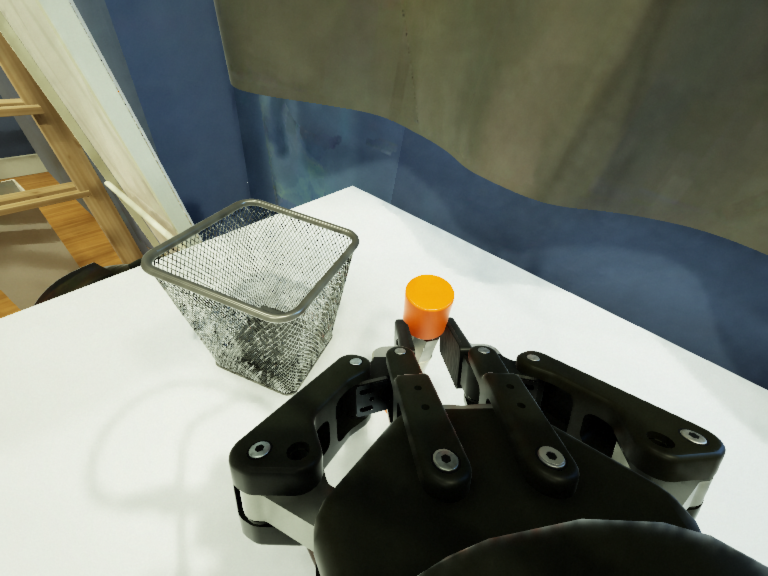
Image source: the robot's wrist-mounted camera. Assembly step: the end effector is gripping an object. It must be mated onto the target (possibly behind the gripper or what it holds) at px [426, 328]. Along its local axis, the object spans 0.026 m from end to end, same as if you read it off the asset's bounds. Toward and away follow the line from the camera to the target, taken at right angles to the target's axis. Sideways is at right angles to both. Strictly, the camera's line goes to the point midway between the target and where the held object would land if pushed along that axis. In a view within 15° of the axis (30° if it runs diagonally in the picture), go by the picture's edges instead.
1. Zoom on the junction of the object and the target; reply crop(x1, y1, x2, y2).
crop(370, 260, 470, 360)
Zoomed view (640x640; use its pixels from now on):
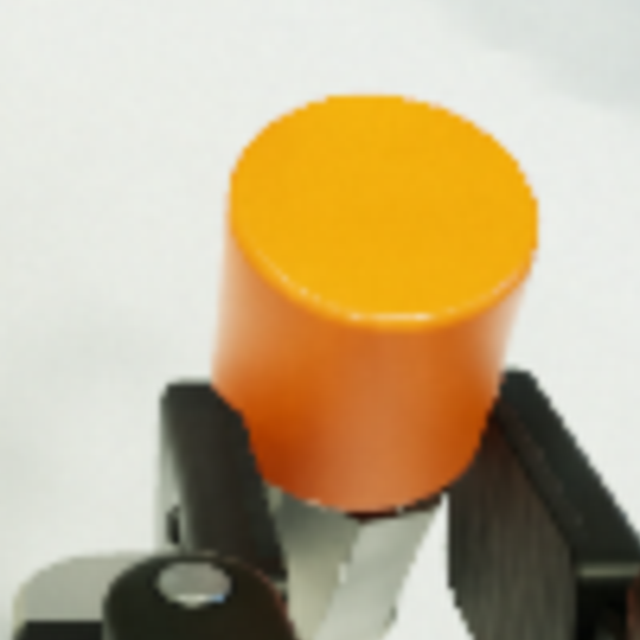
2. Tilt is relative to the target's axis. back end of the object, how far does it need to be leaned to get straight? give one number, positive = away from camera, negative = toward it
+8°
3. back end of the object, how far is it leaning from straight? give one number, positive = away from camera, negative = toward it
-8°
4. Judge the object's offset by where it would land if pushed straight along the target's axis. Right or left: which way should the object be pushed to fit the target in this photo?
It should be pushed to the right.
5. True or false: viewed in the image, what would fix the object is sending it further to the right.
True
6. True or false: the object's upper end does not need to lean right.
false
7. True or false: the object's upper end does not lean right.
true
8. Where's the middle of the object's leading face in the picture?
[347, 396]
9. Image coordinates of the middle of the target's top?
[360, 436]
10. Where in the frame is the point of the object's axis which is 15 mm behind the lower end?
[367, 290]
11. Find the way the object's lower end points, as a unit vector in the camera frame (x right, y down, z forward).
[0.00, 0.66, 0.75]
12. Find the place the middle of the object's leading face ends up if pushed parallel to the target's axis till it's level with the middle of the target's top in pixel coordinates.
[334, 431]
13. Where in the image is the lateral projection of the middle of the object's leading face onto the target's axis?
[374, 400]
